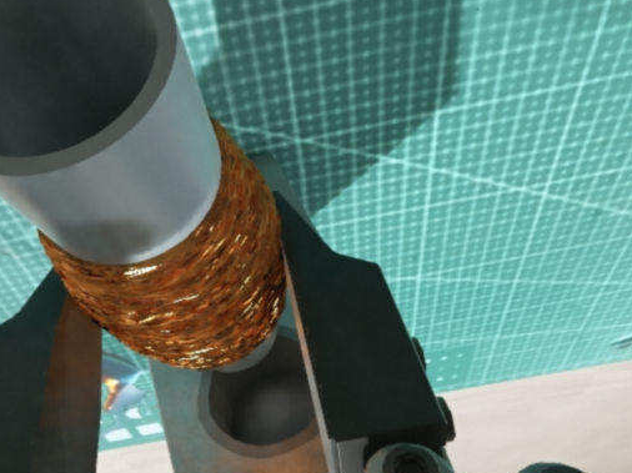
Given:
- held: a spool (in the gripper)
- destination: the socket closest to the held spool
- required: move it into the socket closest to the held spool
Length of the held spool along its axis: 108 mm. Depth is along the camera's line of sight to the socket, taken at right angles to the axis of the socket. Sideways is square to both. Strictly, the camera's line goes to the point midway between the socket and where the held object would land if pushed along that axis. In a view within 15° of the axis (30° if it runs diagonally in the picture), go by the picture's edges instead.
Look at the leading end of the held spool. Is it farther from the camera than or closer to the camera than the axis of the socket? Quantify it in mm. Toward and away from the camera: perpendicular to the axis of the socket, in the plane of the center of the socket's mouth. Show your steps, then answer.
Leading end at (230, 324), socket at (264, 387)
Gap along the axis ≈ 6.0 mm
Pushed straight in, it lands at (236, 336)
Its miss has a component of 58.1 px farther from the camera
Scale that way ≈ 3.34 px/mm
Offset = 58.1 / 3.34 = 17.4 mm
Answer: farther, 17.4 mm
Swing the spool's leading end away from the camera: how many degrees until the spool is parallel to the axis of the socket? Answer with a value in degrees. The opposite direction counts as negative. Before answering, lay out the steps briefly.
If it were straight, the spool would be seen about 35° from end-on
It's seen about 16° from end-on
Its tail end leans 35 - 16 = 19° closer to the camera, so its leading end points farther from the camera
Answer: -19
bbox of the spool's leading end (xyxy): [185, 279, 277, 372]
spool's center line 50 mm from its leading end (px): (188, 262)
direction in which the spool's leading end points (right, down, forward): [0.14, 0.38, 0.91]
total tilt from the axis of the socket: 19°
